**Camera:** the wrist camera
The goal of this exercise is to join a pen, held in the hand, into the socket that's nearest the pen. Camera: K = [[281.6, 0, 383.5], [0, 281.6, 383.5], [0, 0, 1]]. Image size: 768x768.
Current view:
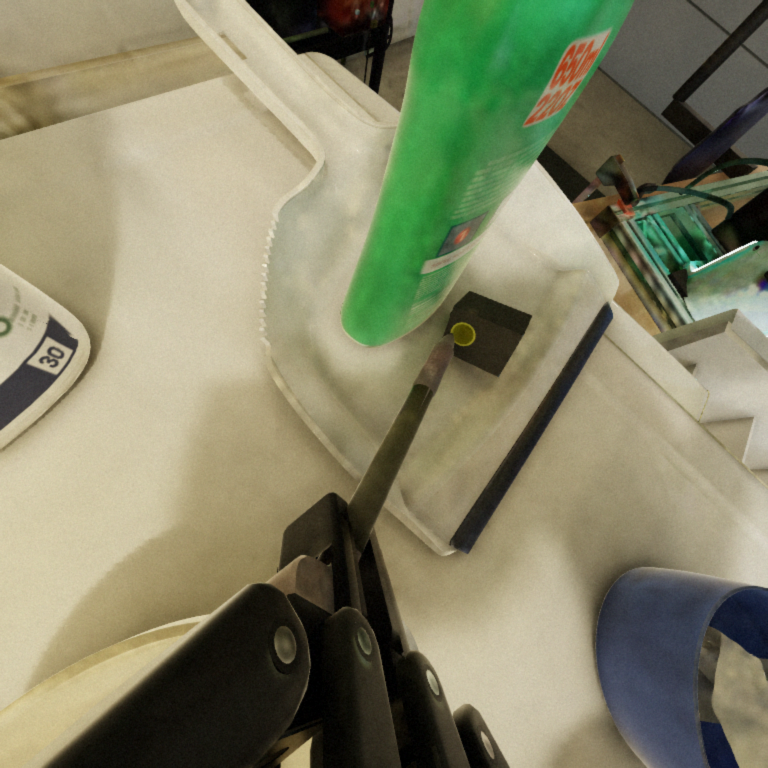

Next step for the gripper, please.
Tilt the pen's back end 6 degrees left and 7 degrees up in the image, pivoting on its leading end. Move the pen 0.4 cm right and 0.3 cm down in the image. Then push it straight in.
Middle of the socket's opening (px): [462, 334]
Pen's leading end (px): [451, 334]
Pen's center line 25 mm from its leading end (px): [437, 361]
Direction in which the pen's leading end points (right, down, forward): [0.42, -0.64, 0.64]
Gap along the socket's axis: 0.9 cm
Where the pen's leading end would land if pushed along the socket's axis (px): [456, 328]
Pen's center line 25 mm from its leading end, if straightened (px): [433, 355]
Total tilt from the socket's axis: 9 degrees
